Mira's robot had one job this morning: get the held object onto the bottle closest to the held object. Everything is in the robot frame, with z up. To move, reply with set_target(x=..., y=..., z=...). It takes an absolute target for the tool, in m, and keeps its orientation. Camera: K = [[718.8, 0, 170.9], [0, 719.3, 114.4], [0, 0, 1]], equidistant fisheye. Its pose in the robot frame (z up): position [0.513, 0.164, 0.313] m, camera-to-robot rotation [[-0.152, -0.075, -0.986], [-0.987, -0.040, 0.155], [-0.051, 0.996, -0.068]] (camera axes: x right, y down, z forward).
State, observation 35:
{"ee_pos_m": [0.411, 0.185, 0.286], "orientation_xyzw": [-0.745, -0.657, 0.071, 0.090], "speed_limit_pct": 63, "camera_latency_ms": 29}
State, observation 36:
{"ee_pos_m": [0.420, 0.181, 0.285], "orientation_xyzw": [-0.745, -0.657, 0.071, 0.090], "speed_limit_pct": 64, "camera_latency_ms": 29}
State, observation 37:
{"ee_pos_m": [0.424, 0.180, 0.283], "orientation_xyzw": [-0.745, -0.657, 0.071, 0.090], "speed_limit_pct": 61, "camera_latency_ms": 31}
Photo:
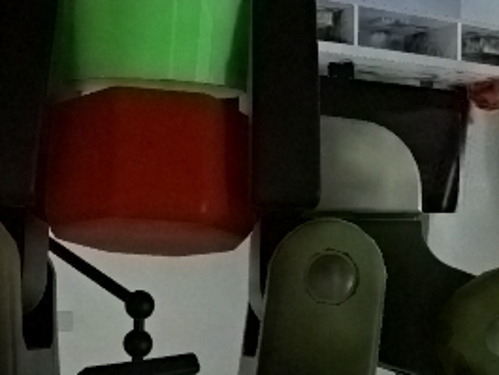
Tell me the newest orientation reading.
[-0.745, -0.657, 0.071, 0.090]
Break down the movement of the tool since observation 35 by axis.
[0.013, -0.005, -0.003]
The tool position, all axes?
[0.424, 0.180, 0.283]
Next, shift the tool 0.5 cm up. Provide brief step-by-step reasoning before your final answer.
Now at [0.424, 0.180, 0.283]
Move by [0.000, 0.000, 0.005]
x: 0.424 + 0.000 = 0.424
y: 0.180 + 0.000 = 0.180
z: 0.283 + 0.005 = 0.288
Final answer: set_target(x=0.424, y=0.180, z=0.288)
